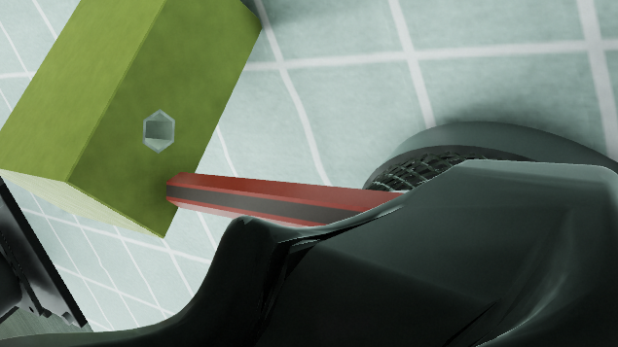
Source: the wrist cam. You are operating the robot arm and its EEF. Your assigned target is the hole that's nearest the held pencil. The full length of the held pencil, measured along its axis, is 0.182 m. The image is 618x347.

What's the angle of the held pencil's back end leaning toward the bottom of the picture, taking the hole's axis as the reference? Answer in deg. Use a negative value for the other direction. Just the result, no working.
-2
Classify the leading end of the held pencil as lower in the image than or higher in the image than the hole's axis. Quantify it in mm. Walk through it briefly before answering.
Leading end at [180, 189], hole at [159, 131]
Gap along the axis ≈ 7.0 mm
Pushed straight in, it lands at [162, 186]
Its miss has a component of 54.5 px toward the bottom of the picture
Scale that way ≈ 4.36 px/mm
Offset = 54.5 / 4.36 = 12.5 mm
So: 12.5 mm lower
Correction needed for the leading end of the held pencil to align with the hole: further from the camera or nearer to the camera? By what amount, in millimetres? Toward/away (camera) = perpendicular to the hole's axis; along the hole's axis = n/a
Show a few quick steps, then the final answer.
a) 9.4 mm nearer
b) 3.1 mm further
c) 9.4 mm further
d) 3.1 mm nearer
Leading end at [180, 189], hole at [159, 131]
Gap along the axis ≈ 7.0 mm
Pushed straight in, it lands at [162, 186]
Its miss has a component of 11.0 px further from the camera
Scale that way ≈ 3.52 px/mm
Offset = 11.0 / 3.52 = 3.1 mm
So: d
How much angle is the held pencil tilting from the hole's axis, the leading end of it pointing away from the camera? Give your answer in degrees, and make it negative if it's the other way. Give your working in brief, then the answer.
If it were straight, the held pencil would be seen about 39° from end-on
It's seen about 26° from end-on
Its back end leans 39 - 26 = 13° nearer to the camera, so its leading end points further from the camera
So: +13
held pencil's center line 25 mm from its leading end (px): [237, 198]
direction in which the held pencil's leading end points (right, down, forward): [-0.54, 0.08, 0.84]
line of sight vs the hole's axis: 36°
